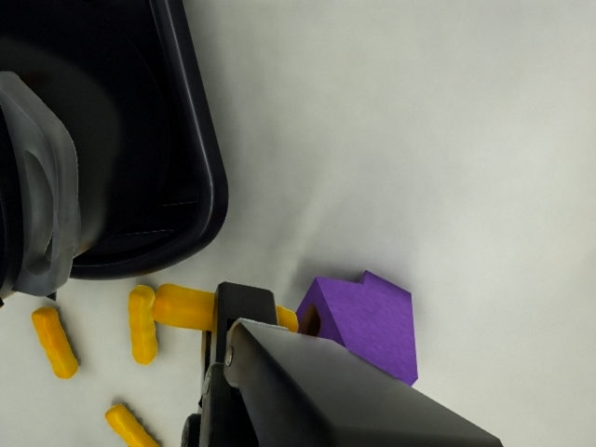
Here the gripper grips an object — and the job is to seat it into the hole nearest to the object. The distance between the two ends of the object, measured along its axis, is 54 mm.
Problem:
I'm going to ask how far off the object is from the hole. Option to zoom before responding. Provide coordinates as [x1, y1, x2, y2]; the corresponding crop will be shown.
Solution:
[150, 210, 380, 440]
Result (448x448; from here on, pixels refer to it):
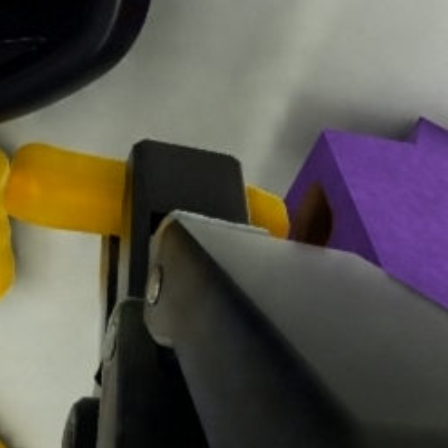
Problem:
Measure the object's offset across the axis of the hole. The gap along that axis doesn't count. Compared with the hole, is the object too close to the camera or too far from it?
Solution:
Too close
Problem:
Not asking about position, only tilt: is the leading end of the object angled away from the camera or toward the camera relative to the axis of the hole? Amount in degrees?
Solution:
toward, 4.7 deg
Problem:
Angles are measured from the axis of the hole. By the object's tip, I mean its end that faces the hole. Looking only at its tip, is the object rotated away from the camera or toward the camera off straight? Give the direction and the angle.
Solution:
Toward the camera, 4.7°
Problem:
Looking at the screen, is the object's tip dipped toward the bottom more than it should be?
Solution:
Yes
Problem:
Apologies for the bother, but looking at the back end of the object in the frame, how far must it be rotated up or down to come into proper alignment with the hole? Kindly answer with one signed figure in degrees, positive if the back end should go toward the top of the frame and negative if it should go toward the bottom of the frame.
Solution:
-4.5°
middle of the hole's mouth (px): (312, 224)
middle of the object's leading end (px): (281, 231)
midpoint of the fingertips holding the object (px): (173, 187)
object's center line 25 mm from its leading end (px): (163, 207)
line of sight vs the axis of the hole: 60.6 deg
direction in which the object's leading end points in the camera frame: [0.91, 0.27, 0.33]
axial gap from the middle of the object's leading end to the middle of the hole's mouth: 10.3 mm
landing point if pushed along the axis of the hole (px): (325, 235)
